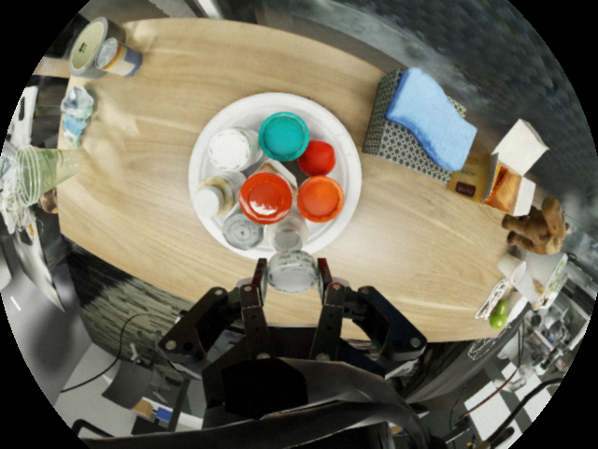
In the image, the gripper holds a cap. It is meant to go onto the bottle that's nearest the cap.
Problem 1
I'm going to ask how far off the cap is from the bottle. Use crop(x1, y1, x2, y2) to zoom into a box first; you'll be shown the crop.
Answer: crop(240, 190, 340, 290)
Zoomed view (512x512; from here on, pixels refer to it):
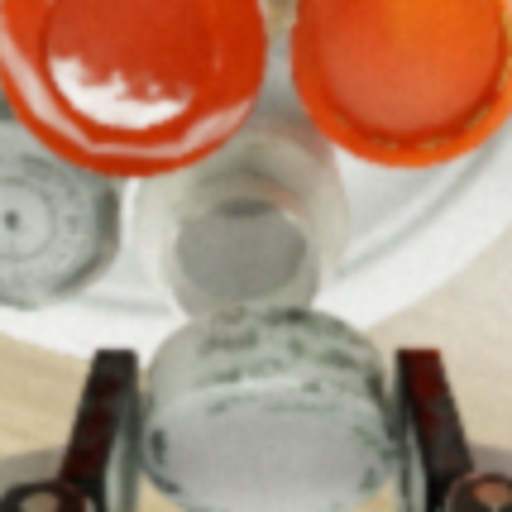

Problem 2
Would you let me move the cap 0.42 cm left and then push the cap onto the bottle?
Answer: Not yet. Tilt the cap's back end 19 deg toward the camera, pivoting on its leading end. Then make that move, and push it straight on.

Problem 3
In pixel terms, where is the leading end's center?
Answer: (266, 376)

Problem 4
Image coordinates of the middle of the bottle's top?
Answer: (240, 273)

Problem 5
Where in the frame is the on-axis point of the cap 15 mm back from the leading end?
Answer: (267, 453)

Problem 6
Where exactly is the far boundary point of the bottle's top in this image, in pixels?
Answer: (241, 344)

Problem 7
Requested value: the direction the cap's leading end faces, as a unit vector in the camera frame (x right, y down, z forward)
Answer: [-0.04, -0.65, 0.76]

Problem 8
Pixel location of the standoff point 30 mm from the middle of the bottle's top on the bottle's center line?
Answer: (239, 352)

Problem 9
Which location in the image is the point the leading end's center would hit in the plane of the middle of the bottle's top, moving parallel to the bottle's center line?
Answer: (262, 271)

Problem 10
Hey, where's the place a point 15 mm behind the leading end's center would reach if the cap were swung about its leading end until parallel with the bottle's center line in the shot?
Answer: (268, 429)

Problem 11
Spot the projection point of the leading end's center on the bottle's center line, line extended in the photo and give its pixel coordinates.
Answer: (239, 378)
